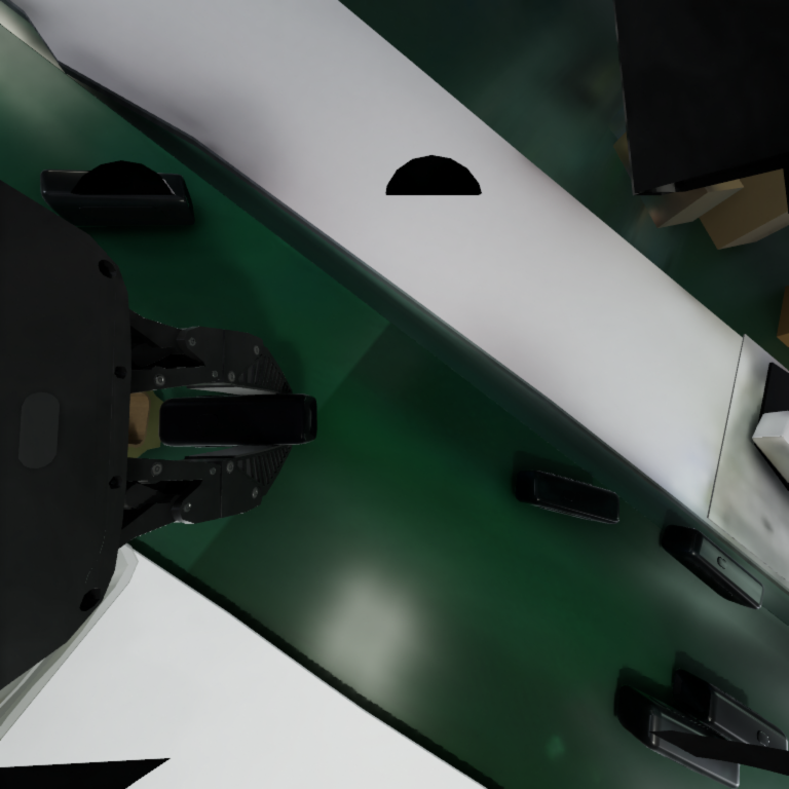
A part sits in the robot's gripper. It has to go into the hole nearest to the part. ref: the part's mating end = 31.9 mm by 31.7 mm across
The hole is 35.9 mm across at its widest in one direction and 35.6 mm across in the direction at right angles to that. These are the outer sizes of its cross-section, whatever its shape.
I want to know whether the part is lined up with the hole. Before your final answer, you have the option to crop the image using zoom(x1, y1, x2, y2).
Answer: zoom(0, 240, 330, 570)
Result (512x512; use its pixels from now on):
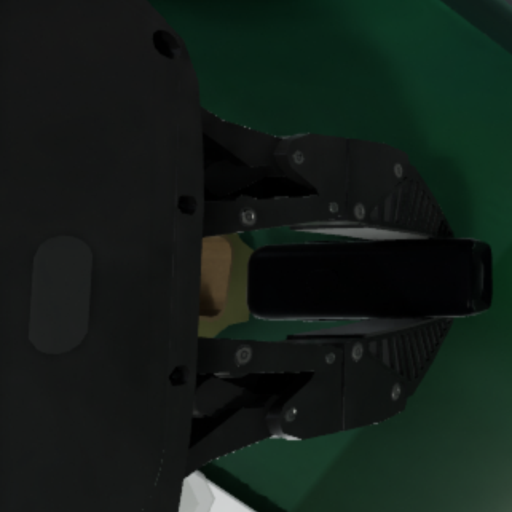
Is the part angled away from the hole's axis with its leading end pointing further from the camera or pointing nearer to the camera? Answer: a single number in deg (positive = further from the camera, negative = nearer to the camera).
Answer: 20
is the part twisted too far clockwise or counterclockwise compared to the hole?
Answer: counterclockwise
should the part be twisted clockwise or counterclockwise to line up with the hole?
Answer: clockwise
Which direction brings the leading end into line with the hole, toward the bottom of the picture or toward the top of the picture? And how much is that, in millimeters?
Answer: 4.2 mm up
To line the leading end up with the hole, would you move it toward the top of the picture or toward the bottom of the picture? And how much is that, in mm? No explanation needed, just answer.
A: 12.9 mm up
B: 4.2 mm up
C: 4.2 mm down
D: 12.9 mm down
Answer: B
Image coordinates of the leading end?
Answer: (273, 281)
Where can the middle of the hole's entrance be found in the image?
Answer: (203, 273)
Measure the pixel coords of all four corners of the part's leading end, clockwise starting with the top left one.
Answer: (244, 248), (300, 251), (298, 310), (242, 317)
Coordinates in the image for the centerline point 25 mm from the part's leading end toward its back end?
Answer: (326, 280)
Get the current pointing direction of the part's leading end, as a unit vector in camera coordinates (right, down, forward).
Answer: [-1.00, 0.03, 0.09]
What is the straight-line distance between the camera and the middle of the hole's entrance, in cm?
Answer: 25.4 cm
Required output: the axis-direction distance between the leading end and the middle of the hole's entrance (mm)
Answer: 25.6
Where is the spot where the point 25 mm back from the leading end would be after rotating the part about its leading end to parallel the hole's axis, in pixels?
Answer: (337, 280)
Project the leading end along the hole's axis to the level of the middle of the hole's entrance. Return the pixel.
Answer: (203, 283)
